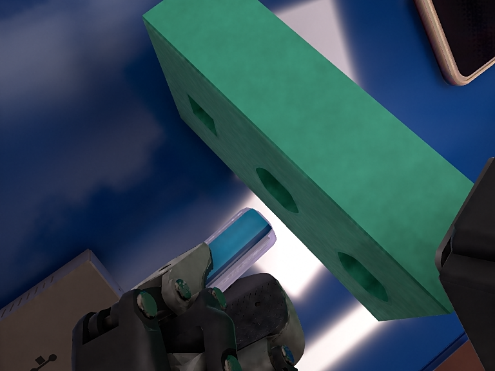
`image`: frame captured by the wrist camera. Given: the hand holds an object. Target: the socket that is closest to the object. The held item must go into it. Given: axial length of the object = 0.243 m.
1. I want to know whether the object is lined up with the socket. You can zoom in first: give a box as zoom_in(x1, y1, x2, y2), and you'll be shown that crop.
zoom_in(160, 120, 340, 300)
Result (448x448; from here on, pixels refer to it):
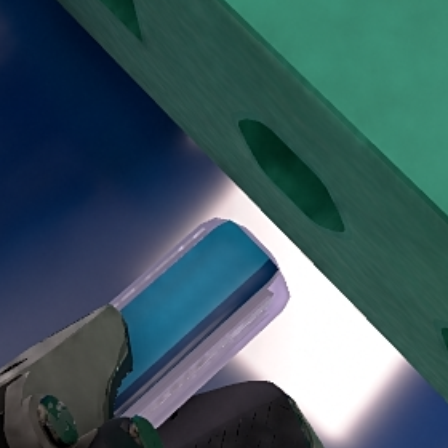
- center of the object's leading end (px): (259, 251)
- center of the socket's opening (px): (290, 175)
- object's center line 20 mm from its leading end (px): (182, 320)
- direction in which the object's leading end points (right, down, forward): [0.73, -0.63, 0.27]
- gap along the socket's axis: 12.2 mm
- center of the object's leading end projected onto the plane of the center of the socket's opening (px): (305, 209)
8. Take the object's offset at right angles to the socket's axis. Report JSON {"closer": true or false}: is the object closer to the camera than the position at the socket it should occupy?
{"closer": false}
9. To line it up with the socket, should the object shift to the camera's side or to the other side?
the camera's side
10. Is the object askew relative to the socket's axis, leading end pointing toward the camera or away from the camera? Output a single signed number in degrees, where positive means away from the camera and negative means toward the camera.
4
